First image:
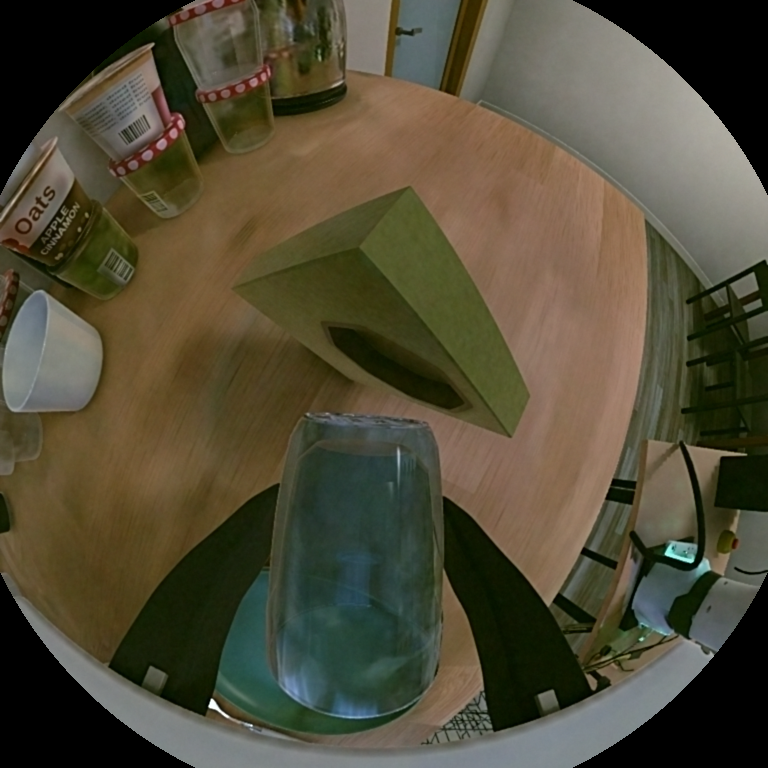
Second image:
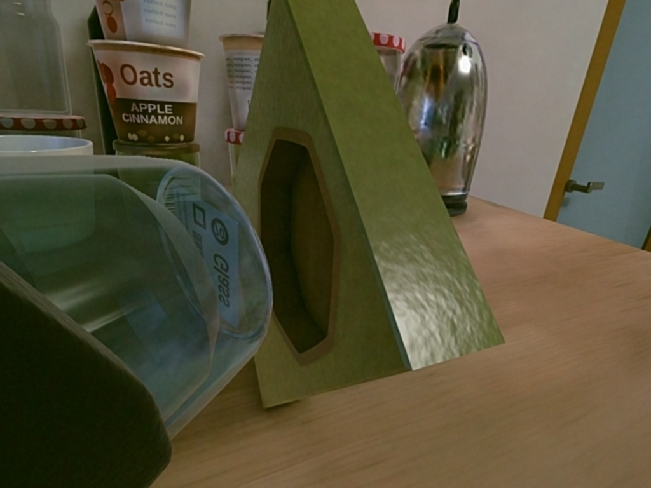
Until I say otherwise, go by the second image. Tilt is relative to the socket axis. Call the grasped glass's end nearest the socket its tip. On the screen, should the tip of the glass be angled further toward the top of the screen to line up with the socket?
No
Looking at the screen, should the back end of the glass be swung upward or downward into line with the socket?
upward
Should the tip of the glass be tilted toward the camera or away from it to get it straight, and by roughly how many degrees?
Toward the camera, 22°
